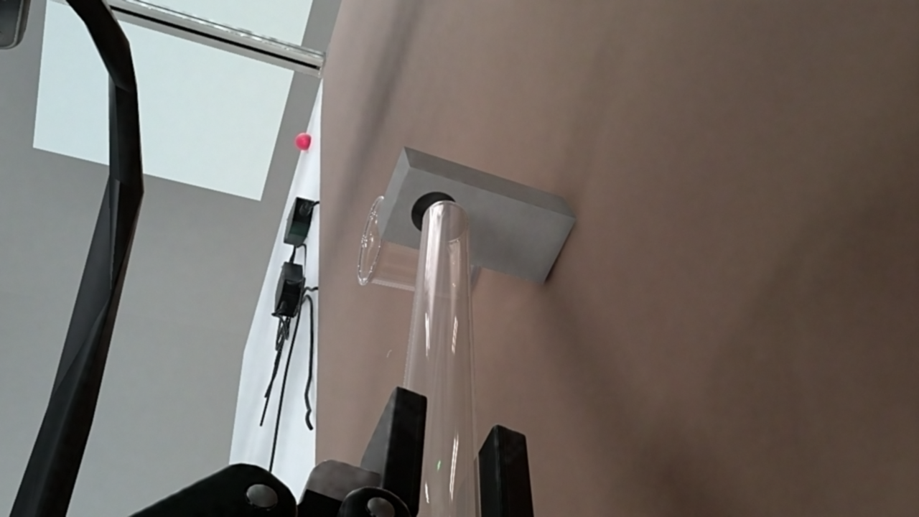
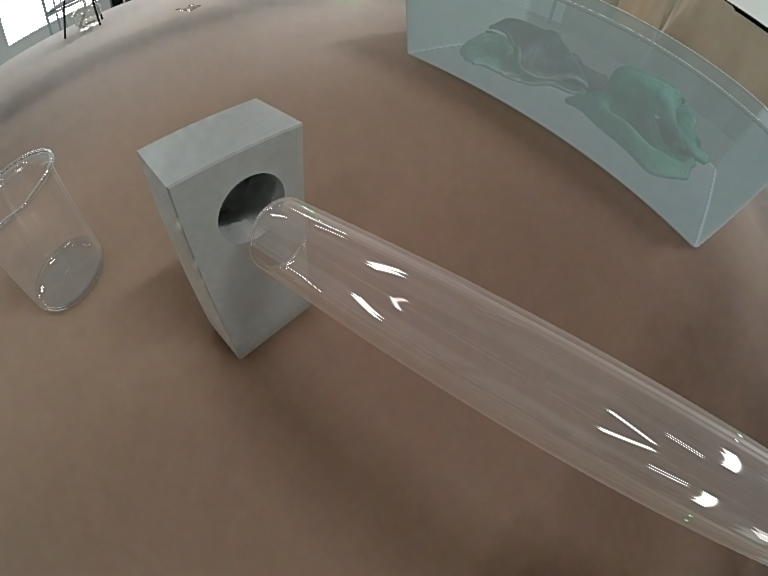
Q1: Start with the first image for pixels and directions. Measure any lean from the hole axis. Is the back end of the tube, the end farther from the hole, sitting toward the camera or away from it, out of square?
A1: Toward the camera
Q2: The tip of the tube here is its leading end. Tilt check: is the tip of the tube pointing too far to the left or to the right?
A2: right
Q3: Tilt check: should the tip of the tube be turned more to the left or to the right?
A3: left
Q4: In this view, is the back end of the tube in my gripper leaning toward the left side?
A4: Yes
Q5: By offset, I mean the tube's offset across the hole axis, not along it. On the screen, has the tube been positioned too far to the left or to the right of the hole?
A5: It has been positioned too far to the right.
